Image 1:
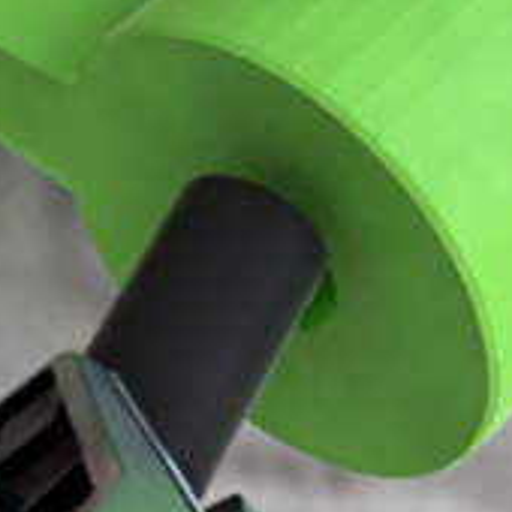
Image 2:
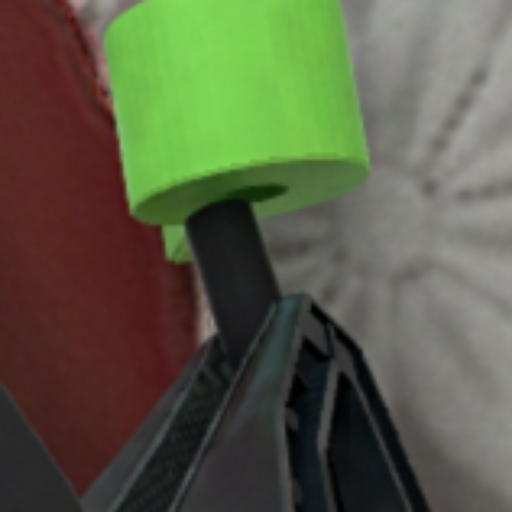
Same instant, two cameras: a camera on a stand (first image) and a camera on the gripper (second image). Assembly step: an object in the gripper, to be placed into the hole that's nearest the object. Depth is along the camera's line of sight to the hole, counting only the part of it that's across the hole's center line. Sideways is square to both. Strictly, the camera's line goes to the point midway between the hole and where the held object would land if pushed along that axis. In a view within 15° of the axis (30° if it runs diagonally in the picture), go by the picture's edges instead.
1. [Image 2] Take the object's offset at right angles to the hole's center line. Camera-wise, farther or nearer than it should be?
Nearer
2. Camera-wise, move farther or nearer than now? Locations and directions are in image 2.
Farther
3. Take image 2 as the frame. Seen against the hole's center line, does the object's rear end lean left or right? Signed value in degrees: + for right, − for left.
8
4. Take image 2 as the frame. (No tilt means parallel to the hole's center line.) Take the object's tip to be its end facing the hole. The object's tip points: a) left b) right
a
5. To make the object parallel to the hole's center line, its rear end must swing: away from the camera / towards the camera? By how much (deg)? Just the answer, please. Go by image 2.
13° away
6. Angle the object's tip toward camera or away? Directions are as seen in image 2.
toward
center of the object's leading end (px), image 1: (251, 232)
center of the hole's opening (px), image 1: (266, 260)
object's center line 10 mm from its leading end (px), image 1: (182, 353)
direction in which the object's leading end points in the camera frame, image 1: [0.47, -0.68, 0.56]
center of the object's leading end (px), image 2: (217, 216)
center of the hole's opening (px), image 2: (250, 195)
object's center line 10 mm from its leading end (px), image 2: (238, 280)
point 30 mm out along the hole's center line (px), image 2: (286, 404)
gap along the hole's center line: 2.8 mm
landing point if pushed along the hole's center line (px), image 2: (214, 197)
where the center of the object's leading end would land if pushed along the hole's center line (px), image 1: (279, 207)
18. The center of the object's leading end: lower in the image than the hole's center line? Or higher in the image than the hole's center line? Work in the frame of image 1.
higher
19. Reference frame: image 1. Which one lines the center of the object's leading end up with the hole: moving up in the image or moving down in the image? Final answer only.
down
